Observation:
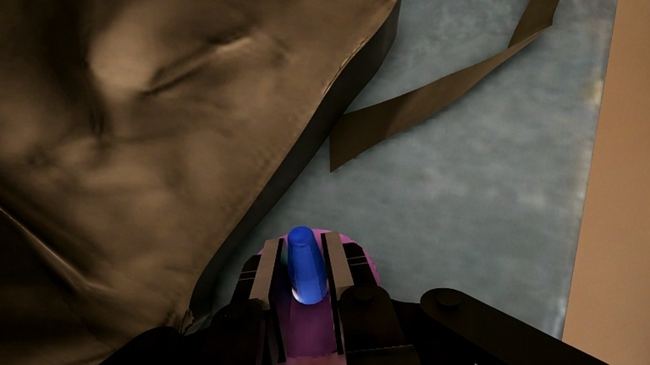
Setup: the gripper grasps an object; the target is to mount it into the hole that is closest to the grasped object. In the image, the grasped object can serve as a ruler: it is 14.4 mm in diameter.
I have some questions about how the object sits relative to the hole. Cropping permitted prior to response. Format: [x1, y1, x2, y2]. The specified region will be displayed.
[220, 220, 360, 360]
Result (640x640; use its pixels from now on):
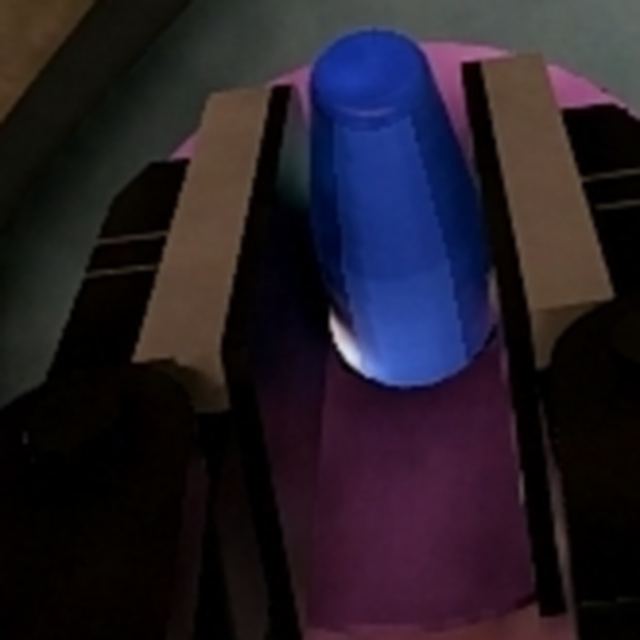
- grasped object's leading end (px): x=413, y=311
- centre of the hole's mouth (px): x=408, y=287
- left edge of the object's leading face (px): x=331, y=329
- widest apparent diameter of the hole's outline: 209 px
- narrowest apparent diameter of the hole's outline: 184 px
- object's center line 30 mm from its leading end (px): x=374, y=99
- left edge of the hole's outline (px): x=305, y=310
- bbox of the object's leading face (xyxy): [331, 238, 496, 389]
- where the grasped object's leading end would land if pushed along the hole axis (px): x=416, y=326
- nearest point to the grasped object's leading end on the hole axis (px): x=405, y=272
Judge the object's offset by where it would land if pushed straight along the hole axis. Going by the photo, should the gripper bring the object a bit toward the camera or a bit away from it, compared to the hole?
A bit away from the camera, 3.9 mm.
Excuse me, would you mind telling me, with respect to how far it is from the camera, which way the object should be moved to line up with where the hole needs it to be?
Farther from the camera
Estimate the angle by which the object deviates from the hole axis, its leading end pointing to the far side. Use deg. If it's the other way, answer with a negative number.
-0.4
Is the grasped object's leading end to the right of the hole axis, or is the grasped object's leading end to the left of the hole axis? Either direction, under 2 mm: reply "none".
none
